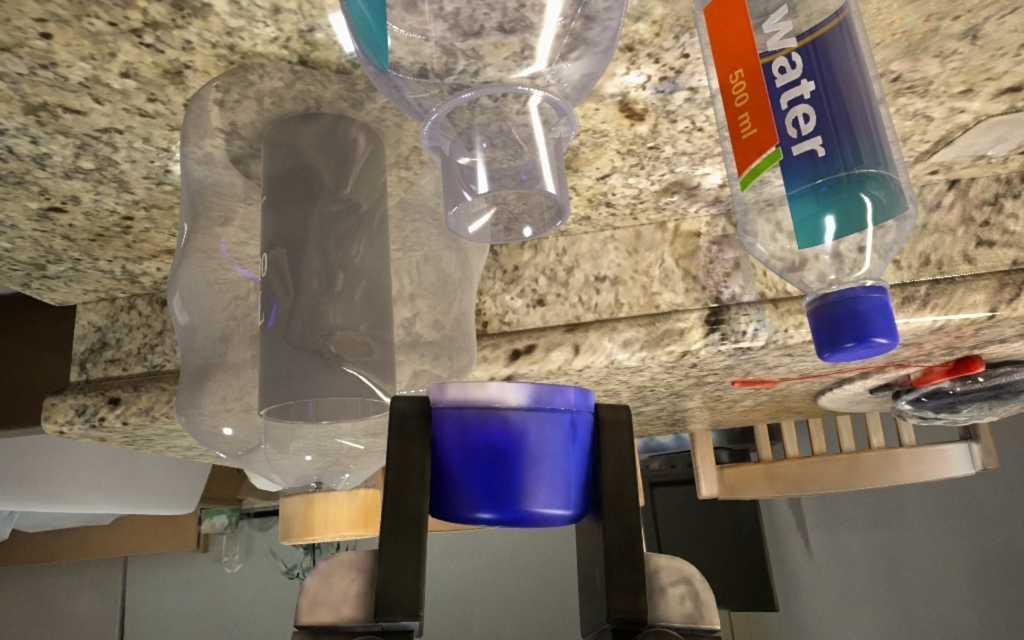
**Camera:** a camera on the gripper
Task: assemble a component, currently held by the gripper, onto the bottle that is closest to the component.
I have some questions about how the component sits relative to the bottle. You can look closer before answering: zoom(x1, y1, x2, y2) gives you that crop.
zoom(250, 120, 720, 590)
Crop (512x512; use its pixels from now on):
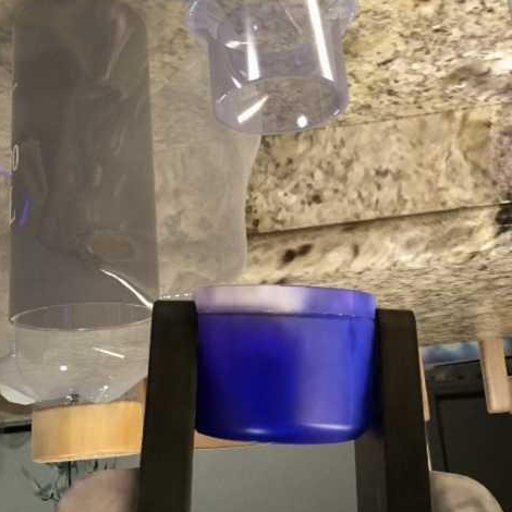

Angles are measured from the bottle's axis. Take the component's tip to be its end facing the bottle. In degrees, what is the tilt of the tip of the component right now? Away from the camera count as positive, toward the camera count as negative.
-7°

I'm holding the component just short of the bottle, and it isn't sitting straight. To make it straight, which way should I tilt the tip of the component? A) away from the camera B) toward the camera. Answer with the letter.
A

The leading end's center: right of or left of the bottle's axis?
Left

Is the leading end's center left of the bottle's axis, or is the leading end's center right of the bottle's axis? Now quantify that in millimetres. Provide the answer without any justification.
2.8 mm left

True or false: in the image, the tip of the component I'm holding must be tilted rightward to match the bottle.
False

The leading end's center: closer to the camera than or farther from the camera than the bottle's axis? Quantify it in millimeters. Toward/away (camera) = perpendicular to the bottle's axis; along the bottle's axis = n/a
1.8 mm closer

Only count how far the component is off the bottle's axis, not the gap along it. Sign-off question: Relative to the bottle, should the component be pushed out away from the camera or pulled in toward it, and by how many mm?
Out away from the camera, 1.8 mm
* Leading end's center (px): (283, 292)
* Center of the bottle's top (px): (281, 106)
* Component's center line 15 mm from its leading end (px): (280, 383)
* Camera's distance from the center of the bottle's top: 14.3 cm
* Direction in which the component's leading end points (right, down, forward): [0.03, -0.98, 0.18]
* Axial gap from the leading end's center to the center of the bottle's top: 35.0 mm
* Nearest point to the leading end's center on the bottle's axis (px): (300, 293)
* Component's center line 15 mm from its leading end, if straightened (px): (291, 383)
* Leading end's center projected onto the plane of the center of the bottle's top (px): (265, 103)
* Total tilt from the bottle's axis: 10 degrees
